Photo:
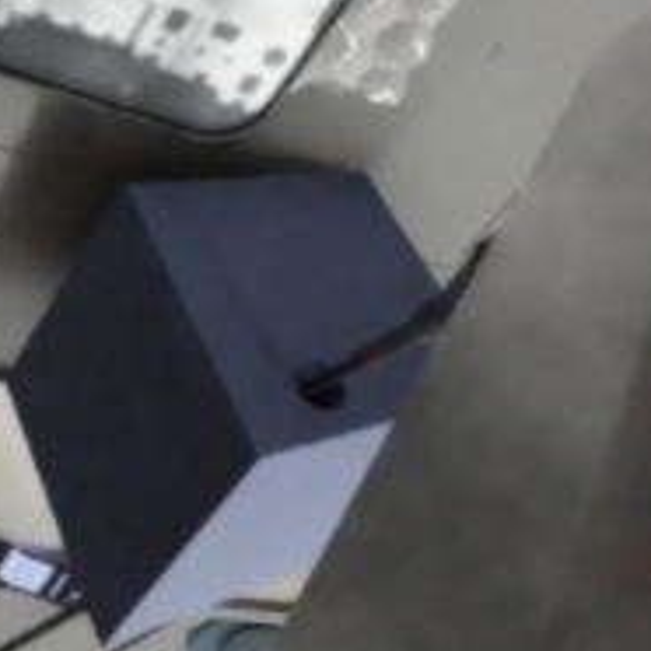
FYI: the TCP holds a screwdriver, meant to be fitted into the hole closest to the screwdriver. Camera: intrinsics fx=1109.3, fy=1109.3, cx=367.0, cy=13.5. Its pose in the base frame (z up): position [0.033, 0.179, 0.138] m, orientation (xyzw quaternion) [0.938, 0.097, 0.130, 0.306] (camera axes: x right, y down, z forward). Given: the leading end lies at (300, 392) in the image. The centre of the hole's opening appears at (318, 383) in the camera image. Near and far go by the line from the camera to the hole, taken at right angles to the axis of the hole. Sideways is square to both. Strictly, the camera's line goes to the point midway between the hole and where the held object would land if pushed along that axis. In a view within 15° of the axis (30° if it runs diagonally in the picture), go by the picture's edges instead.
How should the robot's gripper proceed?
Swing the screwdriver's rear end 11 degrees to the left and 17 degrees away from the viewer, pivoting on its leading end. Shift the screwdriver 4 mm away from the viewer. Then slide it straight in.

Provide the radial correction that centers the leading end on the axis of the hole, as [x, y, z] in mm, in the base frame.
[3.3, -0.9, -2.3]

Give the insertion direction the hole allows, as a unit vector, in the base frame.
[-0.27, -0.96, 0.00]

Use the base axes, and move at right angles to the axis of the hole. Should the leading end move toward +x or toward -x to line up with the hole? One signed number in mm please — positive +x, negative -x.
+3

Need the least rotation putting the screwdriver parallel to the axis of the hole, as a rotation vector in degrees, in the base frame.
[-19, 5, -2]

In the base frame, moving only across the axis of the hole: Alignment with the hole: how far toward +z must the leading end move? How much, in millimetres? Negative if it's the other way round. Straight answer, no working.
-2

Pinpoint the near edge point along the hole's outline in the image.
(304, 400)

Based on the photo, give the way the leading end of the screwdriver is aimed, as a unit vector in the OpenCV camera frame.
[-0.51, 0.50, 0.70]

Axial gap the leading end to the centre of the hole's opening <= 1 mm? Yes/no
yes

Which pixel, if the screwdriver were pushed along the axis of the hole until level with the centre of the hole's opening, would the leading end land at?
(299, 393)

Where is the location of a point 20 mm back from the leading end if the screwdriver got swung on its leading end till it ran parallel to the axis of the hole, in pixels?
(376, 300)
